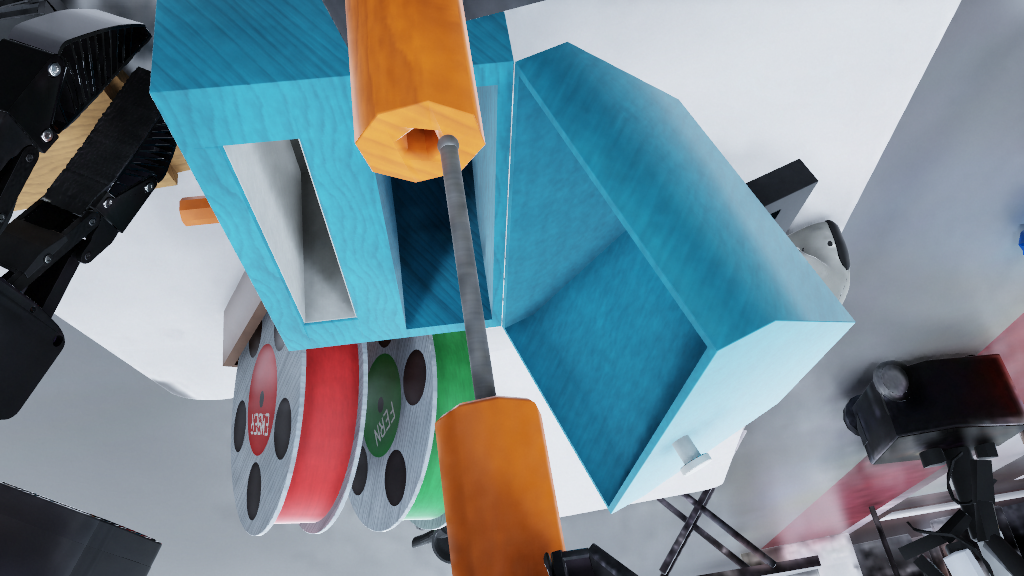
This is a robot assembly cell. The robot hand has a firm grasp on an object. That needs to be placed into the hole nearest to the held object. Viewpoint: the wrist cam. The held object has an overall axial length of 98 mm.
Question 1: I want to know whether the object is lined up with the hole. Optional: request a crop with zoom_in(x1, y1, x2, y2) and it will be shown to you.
zoom_in(280, 0, 670, 390)
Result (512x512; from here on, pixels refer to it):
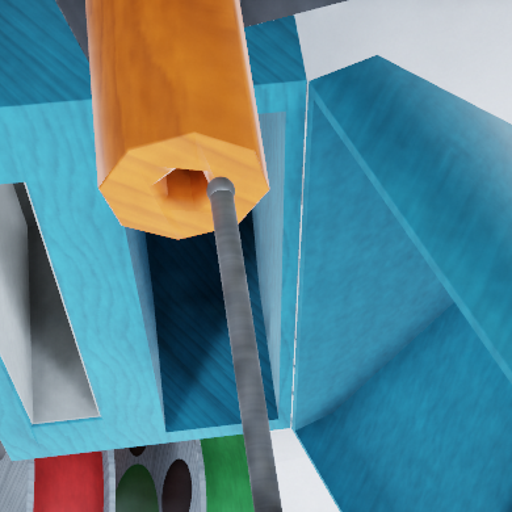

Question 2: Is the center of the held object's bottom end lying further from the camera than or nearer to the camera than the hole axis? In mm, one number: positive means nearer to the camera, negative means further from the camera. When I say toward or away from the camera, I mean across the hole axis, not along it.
11.3

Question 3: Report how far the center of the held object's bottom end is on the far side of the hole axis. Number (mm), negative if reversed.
-11.3

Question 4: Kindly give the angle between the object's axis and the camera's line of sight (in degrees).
52

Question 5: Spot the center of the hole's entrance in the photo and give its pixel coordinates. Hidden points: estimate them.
[185, 190]

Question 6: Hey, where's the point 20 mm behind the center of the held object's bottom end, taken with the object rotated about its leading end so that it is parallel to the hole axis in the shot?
[237, 314]

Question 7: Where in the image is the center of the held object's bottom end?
[219, 179]

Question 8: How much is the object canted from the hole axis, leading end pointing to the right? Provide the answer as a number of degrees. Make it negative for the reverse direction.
-1

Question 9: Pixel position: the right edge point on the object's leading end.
[233, 177]

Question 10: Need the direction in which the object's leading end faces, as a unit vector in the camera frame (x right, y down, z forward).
[-0.15, -0.88, 0.45]

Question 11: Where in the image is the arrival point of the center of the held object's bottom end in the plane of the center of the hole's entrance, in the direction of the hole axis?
[212, 133]
